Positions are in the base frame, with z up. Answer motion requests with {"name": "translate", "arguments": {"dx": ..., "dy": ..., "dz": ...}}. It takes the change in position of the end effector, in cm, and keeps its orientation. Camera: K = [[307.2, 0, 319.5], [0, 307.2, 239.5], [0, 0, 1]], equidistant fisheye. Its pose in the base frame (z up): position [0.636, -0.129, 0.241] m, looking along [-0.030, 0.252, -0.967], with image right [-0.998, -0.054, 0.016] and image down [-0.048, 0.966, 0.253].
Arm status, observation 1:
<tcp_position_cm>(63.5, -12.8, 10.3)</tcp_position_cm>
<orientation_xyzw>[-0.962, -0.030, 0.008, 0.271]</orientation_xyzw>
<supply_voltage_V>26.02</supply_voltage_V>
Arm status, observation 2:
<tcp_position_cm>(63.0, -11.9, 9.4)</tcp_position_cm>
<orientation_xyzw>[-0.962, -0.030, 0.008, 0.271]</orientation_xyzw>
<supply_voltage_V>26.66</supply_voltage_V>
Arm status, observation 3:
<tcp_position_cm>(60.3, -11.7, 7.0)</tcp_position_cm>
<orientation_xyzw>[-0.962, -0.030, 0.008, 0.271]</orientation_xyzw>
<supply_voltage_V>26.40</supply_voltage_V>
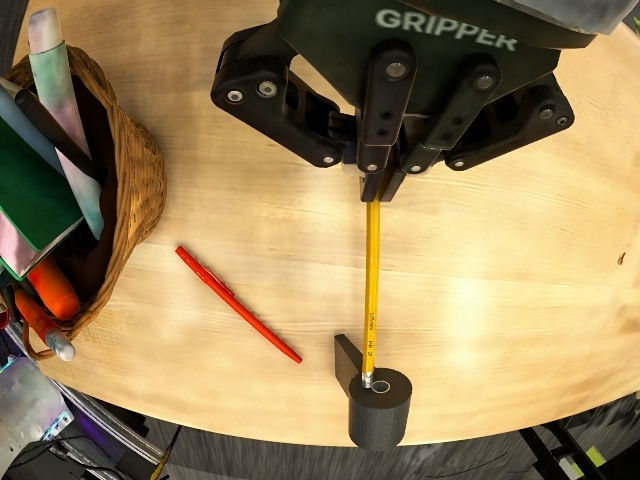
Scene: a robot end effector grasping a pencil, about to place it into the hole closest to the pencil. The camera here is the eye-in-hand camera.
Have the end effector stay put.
{"name": "translate", "arguments": {"dx": 0.0, "dy": 0.0, "dz": 0.0}}
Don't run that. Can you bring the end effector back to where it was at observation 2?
{"name": "translate", "arguments": {"dx": 2.7, "dy": -0.2, "dz": 2.4}}
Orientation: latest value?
[-0.962, -0.030, 0.008, 0.271]
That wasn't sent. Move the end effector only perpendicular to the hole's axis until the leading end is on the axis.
{"name": "translate", "arguments": {"dx": -1.0, "dy": -0.1, "dz": 0.2}}
